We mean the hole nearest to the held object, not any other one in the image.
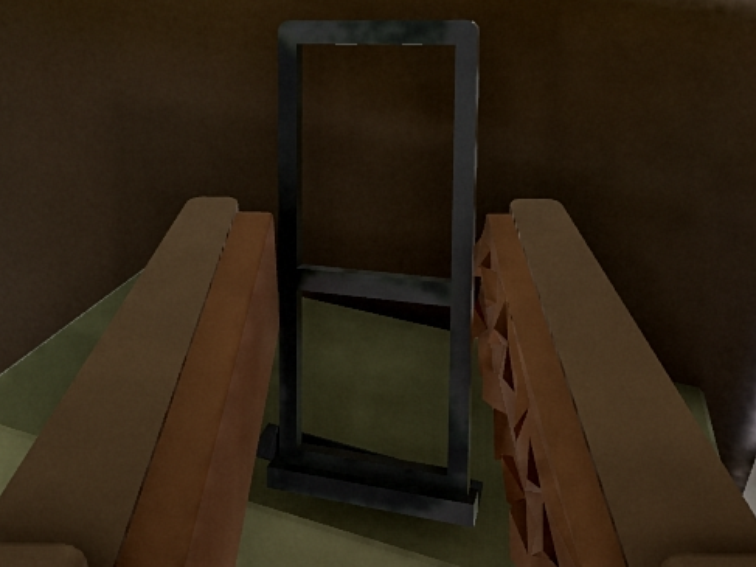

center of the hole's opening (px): x=364, y=468
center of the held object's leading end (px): x=369, y=499
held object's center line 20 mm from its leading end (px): x=371, y=280
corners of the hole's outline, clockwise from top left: x=277, y=426, x=471, y=481, x=464, y=515, x=258, y=455
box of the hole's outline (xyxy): [258, 426, 471, 515]
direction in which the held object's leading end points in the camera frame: [-0.01, 1.00, 0.09]
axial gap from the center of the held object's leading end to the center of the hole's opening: 4.7 mm
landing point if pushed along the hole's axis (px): x=365, y=541
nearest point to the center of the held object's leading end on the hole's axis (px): x=368, y=429
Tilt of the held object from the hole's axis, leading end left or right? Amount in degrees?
5 degrees right
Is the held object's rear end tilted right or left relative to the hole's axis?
left
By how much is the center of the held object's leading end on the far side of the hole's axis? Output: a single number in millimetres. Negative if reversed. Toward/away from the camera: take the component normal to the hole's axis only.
-9.5
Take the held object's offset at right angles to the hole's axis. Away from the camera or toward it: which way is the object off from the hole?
toward
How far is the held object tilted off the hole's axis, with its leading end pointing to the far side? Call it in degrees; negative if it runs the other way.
-9
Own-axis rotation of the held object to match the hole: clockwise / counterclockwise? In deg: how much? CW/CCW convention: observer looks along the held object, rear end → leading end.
1 degree counterclockwise
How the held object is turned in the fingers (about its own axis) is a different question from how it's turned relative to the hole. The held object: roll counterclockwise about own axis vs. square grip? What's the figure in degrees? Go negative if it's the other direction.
-16
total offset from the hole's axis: 9.5 mm
